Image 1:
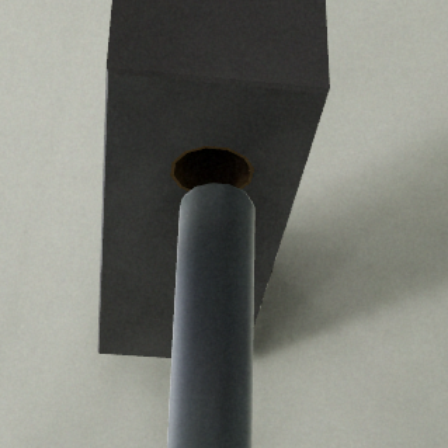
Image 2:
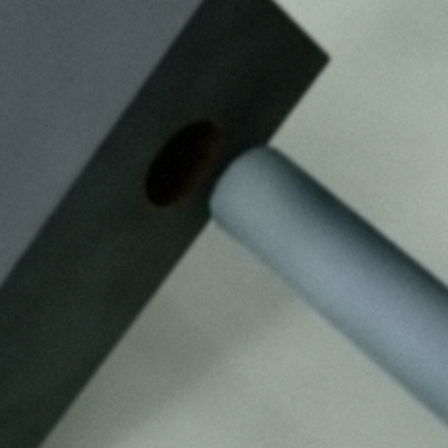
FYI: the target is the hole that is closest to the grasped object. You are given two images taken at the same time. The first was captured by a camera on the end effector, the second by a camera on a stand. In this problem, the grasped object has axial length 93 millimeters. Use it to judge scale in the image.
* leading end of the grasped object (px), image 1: x=217, y=200
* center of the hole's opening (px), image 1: x=212, y=172
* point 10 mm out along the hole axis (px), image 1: x=210, y=233
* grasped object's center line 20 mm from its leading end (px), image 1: x=212, y=335
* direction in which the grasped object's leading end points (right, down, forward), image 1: [0.02, -0.89, 0.46]
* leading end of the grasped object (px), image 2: x=240, y=181
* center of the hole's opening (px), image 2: x=183, y=164
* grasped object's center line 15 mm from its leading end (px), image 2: x=345, y=269
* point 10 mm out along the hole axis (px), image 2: x=250, y=220
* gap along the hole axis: 0.62 cm
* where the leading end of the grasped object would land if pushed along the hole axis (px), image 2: x=199, y=147
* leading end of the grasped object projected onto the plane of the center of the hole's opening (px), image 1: x=218, y=162

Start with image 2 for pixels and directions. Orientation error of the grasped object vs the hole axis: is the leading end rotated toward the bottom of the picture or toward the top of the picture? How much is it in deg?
up, 1°

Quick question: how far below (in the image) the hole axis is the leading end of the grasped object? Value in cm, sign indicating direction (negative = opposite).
-0.24

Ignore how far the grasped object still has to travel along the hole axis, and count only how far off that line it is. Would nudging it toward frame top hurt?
Yes

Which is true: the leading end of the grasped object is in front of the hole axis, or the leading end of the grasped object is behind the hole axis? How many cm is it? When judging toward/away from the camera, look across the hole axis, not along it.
behind, 0.04 cm

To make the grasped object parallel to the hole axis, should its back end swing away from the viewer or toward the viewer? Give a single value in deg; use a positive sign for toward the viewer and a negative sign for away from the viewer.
-1

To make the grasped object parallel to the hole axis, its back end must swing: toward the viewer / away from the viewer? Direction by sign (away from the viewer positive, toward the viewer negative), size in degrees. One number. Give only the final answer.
+1
